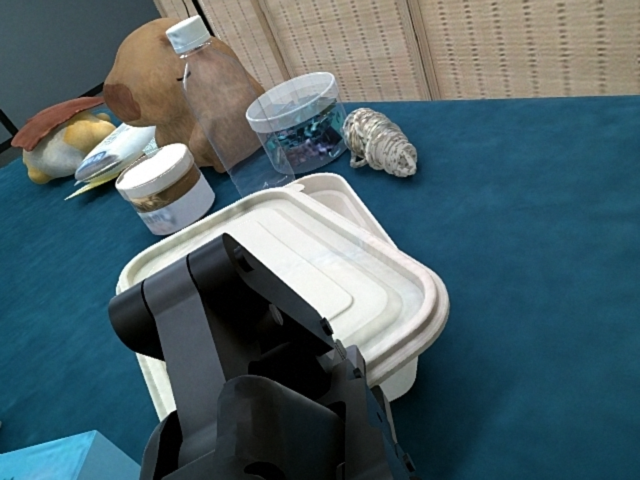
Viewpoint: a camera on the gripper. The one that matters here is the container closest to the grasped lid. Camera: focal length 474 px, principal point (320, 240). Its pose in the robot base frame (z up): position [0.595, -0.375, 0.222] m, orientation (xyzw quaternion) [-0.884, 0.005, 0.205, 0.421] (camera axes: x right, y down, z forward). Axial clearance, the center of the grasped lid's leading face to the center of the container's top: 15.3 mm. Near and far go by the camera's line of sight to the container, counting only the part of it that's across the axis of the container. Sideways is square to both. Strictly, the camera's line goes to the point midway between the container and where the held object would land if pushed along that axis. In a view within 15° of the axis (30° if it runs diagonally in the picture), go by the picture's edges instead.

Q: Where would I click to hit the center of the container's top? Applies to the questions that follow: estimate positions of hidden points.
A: (276, 270)
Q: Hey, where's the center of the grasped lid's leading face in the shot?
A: (260, 286)
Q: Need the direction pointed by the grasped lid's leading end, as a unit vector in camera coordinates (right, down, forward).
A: [0.27, 0.80, 0.54]
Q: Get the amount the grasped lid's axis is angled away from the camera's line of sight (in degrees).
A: 55
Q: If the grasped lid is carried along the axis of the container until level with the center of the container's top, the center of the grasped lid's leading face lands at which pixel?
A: (272, 306)
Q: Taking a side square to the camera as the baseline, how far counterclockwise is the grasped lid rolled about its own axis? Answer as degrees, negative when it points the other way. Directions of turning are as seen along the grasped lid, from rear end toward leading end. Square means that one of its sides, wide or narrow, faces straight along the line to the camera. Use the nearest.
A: 9
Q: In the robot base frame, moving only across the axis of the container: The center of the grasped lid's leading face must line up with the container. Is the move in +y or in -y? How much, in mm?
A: 29.3 mm +y
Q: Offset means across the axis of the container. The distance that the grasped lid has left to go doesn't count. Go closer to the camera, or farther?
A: Farther.
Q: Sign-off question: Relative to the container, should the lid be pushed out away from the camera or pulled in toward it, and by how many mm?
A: Out away from the camera, 27.1 mm
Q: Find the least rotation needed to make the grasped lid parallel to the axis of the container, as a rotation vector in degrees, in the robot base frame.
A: [4, -5, 0]
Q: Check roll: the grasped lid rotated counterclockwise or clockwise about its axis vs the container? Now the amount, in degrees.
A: 15° counterclockwise
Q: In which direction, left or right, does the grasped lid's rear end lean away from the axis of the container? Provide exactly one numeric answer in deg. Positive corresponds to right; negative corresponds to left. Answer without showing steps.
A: 6
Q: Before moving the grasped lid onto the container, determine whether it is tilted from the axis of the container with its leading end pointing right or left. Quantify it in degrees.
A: 6° left
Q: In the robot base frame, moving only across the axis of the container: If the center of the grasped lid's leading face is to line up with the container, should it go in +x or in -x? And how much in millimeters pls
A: 5.4 mm -x
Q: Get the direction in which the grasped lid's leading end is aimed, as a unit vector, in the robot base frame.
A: [-0.09, -0.07, -0.99]
